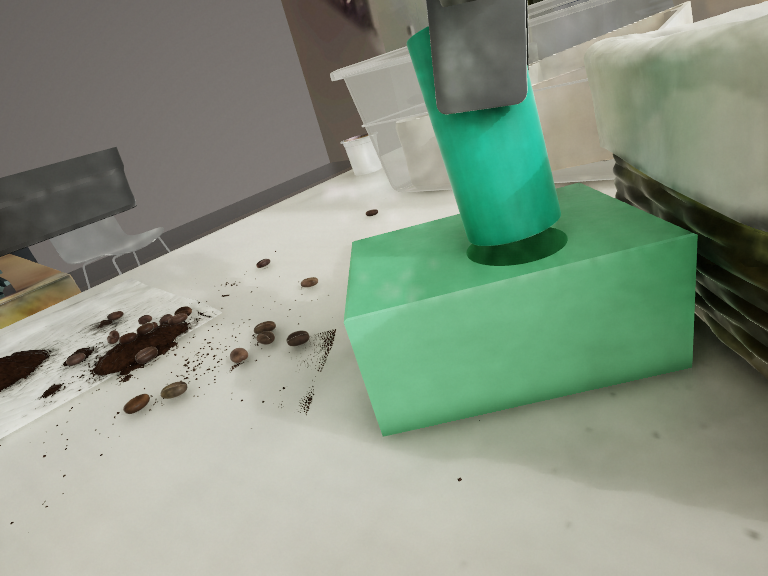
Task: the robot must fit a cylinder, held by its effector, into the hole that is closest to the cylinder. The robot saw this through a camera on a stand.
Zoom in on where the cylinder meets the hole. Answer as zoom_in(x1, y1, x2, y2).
zoom_in(380, 70, 610, 300)
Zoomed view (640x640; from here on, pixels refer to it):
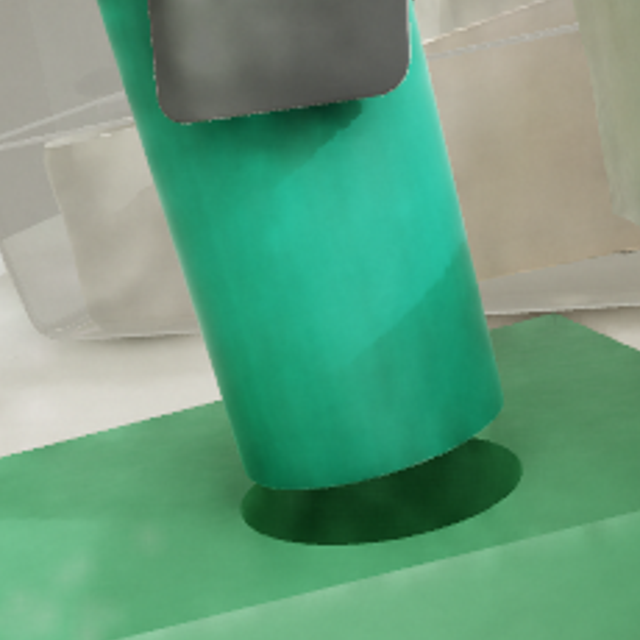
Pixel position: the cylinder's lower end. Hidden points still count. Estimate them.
(370, 436)
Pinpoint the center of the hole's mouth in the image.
(376, 485)
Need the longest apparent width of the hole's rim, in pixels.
284
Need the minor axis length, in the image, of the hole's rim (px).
103
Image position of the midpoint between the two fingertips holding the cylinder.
(305, 97)
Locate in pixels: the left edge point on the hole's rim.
(240, 507)
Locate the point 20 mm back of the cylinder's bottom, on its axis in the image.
(323, 264)
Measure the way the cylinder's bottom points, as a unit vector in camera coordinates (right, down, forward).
[0.35, 0.87, 0.34]
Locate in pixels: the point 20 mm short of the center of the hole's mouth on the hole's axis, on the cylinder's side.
(350, 308)
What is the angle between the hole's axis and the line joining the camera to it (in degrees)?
68
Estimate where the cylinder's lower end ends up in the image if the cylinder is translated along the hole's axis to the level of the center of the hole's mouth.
(375, 468)
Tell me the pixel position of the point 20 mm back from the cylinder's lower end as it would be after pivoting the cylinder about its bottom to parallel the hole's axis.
(345, 260)
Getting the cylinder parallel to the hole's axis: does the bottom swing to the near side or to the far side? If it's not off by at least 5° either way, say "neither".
neither
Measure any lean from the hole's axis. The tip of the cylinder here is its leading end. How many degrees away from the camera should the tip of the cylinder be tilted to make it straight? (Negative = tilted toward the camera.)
2°
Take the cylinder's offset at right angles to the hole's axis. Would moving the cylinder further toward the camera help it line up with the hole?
Yes
